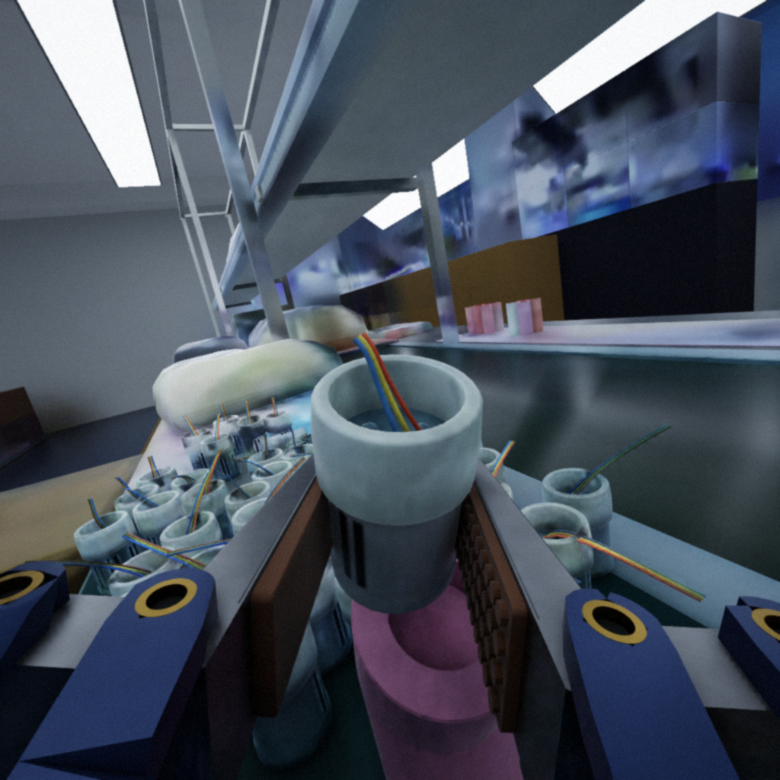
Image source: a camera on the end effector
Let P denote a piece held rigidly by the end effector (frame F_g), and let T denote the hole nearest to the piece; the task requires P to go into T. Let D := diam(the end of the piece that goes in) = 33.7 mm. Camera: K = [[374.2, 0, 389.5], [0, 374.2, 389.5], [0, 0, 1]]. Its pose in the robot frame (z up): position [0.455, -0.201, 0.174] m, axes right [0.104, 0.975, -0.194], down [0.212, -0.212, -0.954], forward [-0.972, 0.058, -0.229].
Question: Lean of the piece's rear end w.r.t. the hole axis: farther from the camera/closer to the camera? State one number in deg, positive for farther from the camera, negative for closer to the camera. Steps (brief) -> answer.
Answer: Leading end at [393, 552]
50 mm back along its center line: [396, 399]
If it were straight, that would be at [395, 407]
The difference has a component of 8.7 px farther from the camera
At about 2.93 px/mm, that's 8.7 / 2.93 = 3.0 mm
Its rear end leans asin(3.0 / 50) = 3° that way, so its leading end points closer to the camera
So: 3

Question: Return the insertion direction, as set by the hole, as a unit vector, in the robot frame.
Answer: [-0.37, -0.15, -0.92]

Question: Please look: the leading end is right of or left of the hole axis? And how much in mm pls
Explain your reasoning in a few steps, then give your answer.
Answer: Leading end at [393, 552], hole at [440, 607]
Gap along the axis ≈ 30.1 mm
Pushed straight in, it lands at [392, 606]
Its miss has a component of 47.4 px left
Scale that way ≈ 3.14 px/mm
Offset = 47.4 / 3.14 = 15.1 mm
So: 15.1 mm left

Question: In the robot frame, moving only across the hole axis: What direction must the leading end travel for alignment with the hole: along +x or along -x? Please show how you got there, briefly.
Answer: Move right ≈ 15.1 mm, along [0.24, 0.94, -0.24]
Move farther from the camera ≈ 2.2 mm, along [-0.90, 0.31, 0.32]
x: 15.1 × 0.24 + 2.2 × -0.9 = 1.6 mm
So: +x
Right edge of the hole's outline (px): [495, 615]
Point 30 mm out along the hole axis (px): [448, 552]
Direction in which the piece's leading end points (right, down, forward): [-0.01, 0.86, 0.51]
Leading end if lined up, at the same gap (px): [448, 552]
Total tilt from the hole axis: 3°
